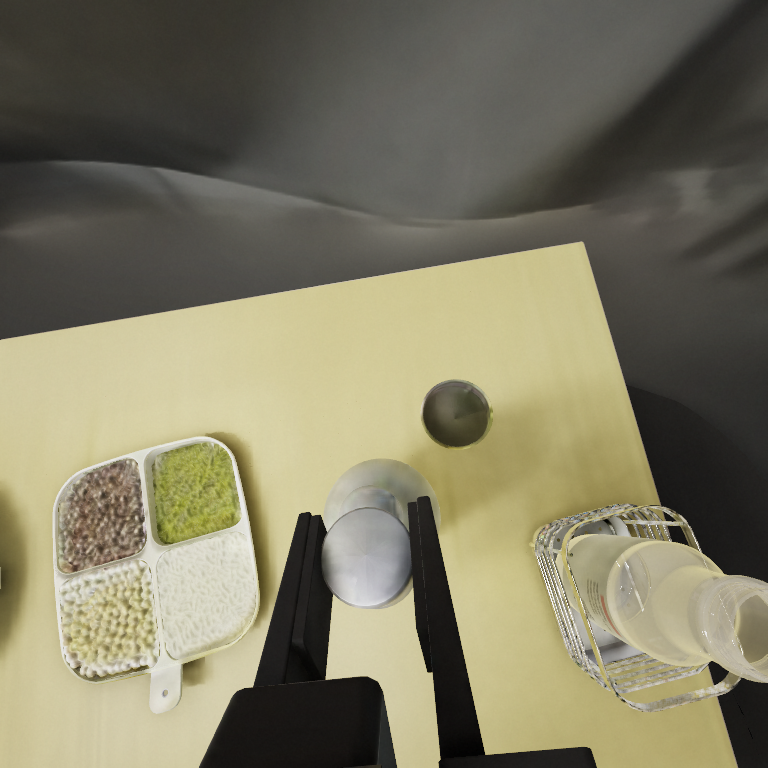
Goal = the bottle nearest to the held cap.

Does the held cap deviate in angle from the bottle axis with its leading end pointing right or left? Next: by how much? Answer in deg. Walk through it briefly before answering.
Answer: Leading end at (377, 562)
20 mm back along its center line: (367, 556)
If it were straight, that would be at (371, 568)
The difference has a component of 4.6 px left
At about 3.3 px/mm, that's 4.6 / 3.3 = 1.4 mm
Its tail end leans asin(1.4 / 20) = 4° that way, so its leading end points right
Final answer: Right, 4 degrees
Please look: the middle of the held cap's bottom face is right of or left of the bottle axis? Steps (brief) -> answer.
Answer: Leading end at (377, 562), bottle at (370, 517)
Gap along the axis ≈ 37.8 mm
Pushed straight on, it lands at (385, 553)
Its miss has a component of 16.0 px right
Scale that way ≈ 2.34 px/mm
Offset = 16.0 / 2.34 = 6.8 mm
Final answer: Right
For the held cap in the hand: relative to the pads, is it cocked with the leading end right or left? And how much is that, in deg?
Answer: 0 degrees
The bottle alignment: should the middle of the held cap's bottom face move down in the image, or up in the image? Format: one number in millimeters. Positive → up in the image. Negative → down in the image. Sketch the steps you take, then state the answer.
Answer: Leading end at (377, 562), bottle at (370, 517)
Gap along the axis ≈ 37.8 mm
Pushed straight on, it lands at (385, 553)
Its miss has a component of 36.2 px down in the image
Scale that way ≈ 2.47 px/mm
Offset = 36.2 / 2.47 = 14.7 mm
Final answer: +14.7
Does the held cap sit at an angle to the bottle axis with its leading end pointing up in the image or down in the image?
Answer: Down
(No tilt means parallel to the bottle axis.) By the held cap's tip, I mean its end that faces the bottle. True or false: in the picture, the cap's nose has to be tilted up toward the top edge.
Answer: True
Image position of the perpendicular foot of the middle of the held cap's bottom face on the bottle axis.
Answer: (358, 517)
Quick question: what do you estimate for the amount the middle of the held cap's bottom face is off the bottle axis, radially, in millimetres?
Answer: 16.1 mm
